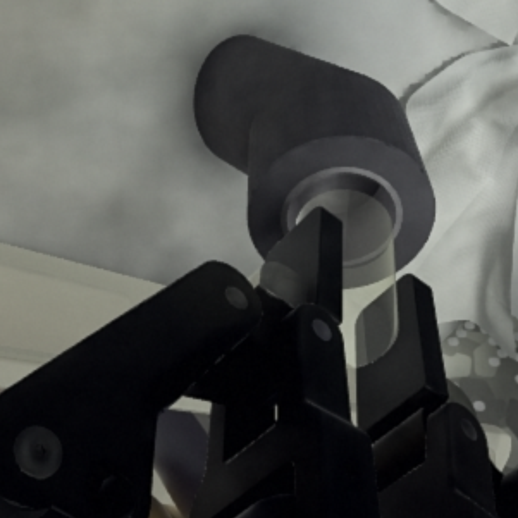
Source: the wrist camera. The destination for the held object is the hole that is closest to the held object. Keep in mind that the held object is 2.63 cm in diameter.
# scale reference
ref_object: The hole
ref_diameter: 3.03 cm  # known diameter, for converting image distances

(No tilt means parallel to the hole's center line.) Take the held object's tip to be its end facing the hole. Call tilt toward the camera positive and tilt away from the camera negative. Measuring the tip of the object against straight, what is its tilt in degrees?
-2°
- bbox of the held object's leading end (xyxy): [295, 189, 392, 268]
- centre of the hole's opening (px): [341, 218]
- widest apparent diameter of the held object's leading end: 97 px
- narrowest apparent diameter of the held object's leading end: 79 px
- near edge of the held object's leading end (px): [337, 189]
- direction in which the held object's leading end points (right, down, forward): [0.09, -0.47, 0.88]
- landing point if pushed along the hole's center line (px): [342, 219]
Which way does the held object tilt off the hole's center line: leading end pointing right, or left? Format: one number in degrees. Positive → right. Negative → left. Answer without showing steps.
6
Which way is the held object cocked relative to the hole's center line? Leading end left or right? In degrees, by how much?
right, 6°
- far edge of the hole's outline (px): [348, 260]
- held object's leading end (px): [343, 230]
